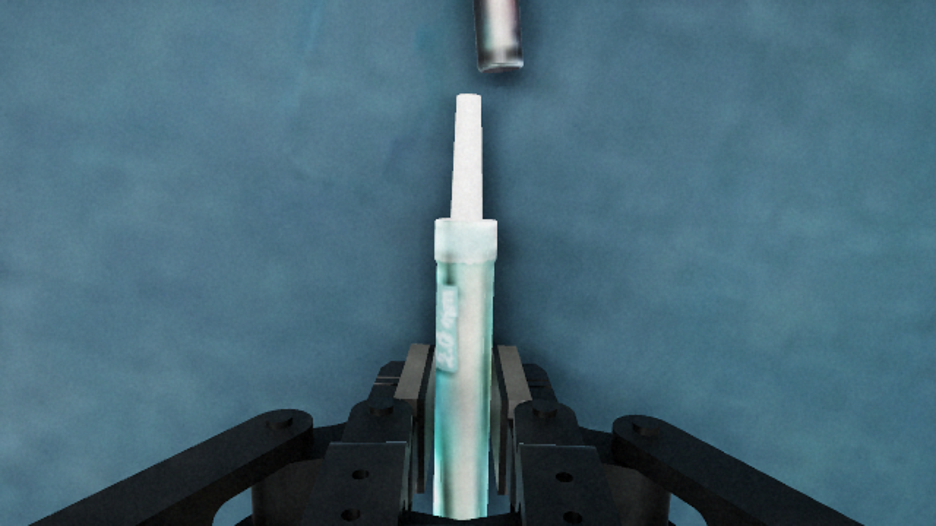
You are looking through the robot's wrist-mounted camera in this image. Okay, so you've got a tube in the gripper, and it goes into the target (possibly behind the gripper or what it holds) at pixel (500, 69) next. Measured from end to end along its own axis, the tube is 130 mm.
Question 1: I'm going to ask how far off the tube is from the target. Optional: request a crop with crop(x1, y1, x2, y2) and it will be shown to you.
crop(340, 0, 510, 170)
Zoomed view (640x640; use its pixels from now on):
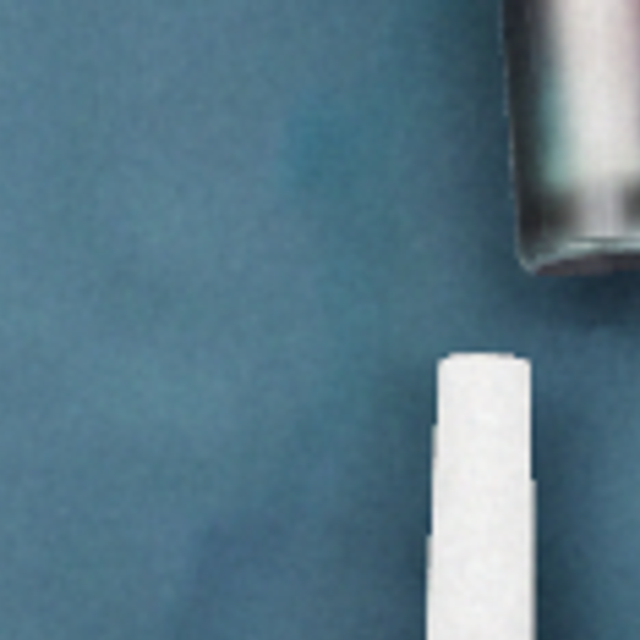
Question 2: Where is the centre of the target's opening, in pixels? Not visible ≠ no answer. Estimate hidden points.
(604, 263)
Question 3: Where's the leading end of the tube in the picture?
(485, 362)
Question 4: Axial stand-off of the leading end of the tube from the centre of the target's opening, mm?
5.2 mm
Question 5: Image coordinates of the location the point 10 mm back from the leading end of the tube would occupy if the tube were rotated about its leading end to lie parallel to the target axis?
(498, 517)
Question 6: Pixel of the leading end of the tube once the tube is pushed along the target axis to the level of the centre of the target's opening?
(478, 280)
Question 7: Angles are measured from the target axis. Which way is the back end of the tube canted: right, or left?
It's canted left.
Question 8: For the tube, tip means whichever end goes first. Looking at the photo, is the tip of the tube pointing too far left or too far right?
It's pointing too far right.
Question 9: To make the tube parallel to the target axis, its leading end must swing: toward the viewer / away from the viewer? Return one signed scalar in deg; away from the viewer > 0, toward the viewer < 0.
-4
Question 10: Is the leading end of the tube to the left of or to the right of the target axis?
left
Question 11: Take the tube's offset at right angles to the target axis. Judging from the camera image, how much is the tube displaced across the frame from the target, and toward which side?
8.3 mm toward the left
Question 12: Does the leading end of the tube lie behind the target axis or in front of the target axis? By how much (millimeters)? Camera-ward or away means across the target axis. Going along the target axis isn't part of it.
Hard to tell from this view: probably between 0.0 mm and 12.0 mm behind. I'd look again from closer, or from another side.
